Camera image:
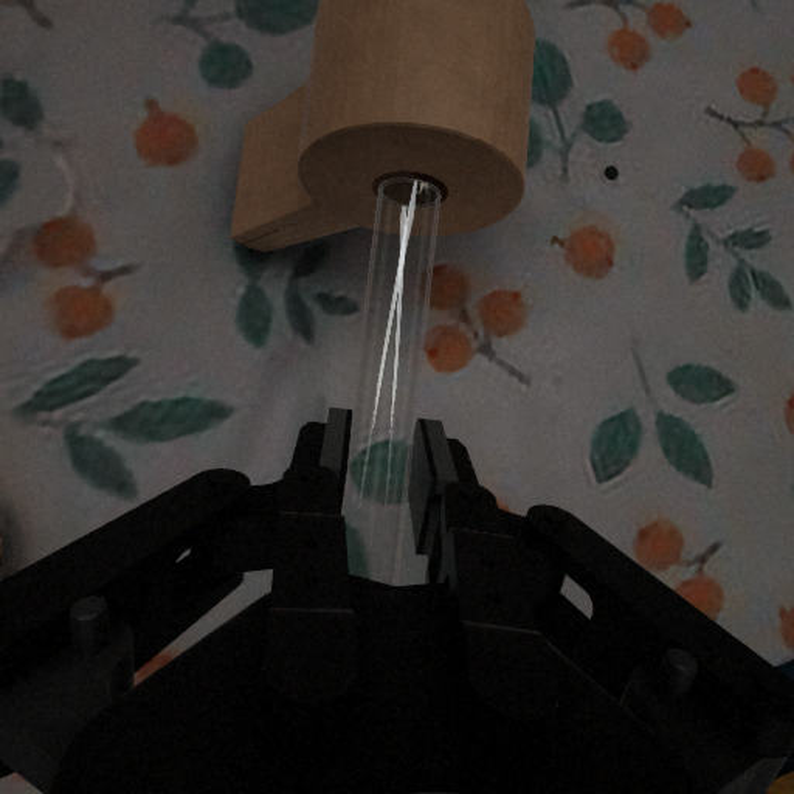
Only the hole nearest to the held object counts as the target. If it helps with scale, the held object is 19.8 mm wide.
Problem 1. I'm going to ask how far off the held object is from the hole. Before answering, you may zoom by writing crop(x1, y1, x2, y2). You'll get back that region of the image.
crop(290, 120, 570, 400)
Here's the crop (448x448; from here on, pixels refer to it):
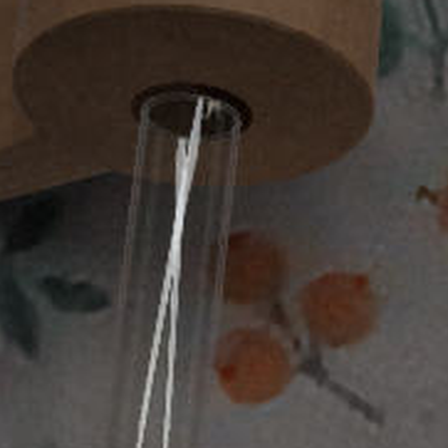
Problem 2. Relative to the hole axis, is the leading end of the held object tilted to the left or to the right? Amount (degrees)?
right, 1 deg
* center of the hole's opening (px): x=191, y=114
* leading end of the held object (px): x=191, y=116
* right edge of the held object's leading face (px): x=241, y=122
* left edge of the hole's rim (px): x=130, y=108
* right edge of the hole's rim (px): x=252, y=120
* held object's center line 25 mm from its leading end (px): x=176, y=239
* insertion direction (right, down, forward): [0.09, -0.99, 0.13]
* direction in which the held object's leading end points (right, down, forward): [0.11, -0.99, 0.11]
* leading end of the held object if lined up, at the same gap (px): x=190, y=120
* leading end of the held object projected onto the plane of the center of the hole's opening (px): x=191, y=110
